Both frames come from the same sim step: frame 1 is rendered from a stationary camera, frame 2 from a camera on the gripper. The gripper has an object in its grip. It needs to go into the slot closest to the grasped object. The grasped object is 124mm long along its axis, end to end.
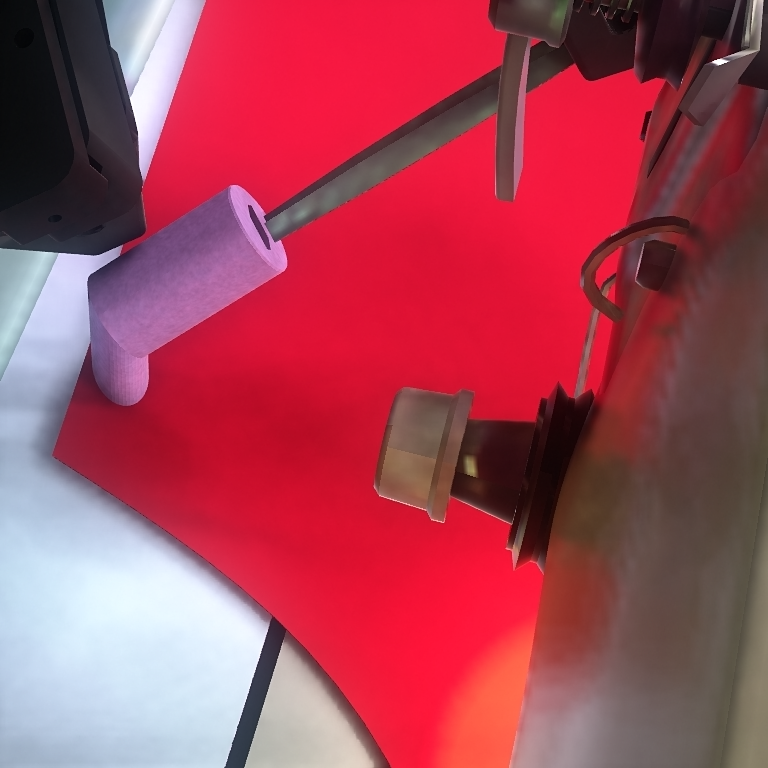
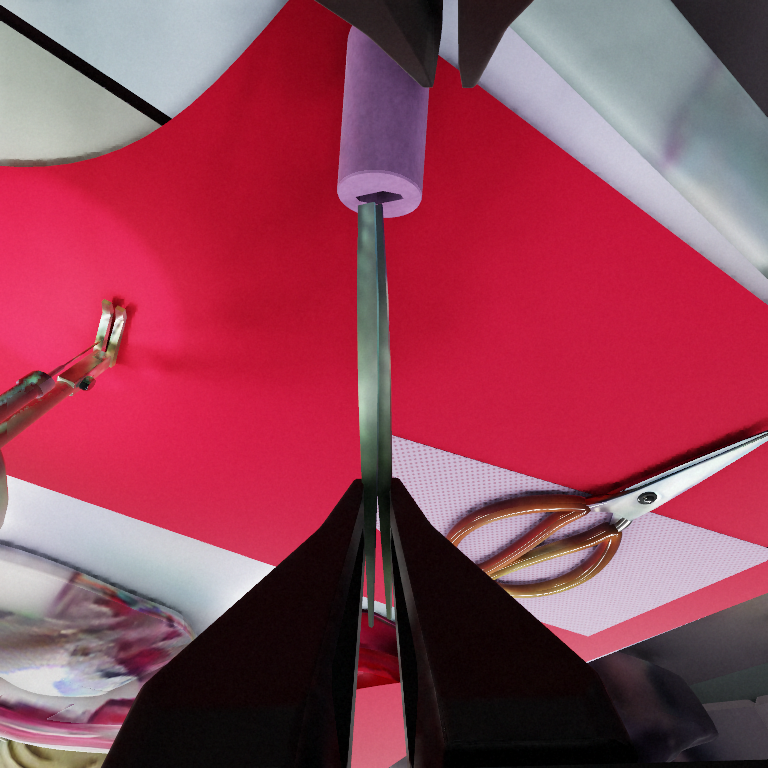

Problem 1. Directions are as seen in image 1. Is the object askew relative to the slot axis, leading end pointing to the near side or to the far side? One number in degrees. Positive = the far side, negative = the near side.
-8
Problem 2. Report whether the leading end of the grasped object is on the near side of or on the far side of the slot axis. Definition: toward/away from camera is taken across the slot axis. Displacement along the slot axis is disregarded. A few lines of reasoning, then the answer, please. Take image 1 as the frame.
Image 1: leading end at [268, 230], slot at [259, 227]
Image 2: leading end at [370, 203], slot at [379, 197]
Let g be the gap along the axis, d the offset away from image 1's camera, and s the offset downward in image 1
s ≈ 1.7 mm
In image 1 it looks 1.4 mm out along the axis: 0.96 g + 0.27 d = 1.4
In image 2 it looks -2.4 mm across the axis (right is positive): 0.71 d - 0.71 s = -2.4
Solving: g = 1.9 mm, d = -1.7 mm
Answer: Near side
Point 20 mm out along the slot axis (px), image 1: [331, 182]
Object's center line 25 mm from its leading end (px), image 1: [361, 173]
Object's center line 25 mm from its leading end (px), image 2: [372, 297]
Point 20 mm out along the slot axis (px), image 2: [374, 270]
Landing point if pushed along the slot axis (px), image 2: [370, 196]
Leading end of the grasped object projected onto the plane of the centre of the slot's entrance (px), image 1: [261, 234]
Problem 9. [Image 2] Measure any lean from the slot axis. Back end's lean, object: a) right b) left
a
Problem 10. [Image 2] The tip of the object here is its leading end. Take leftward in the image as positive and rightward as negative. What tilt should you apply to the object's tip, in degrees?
-5°
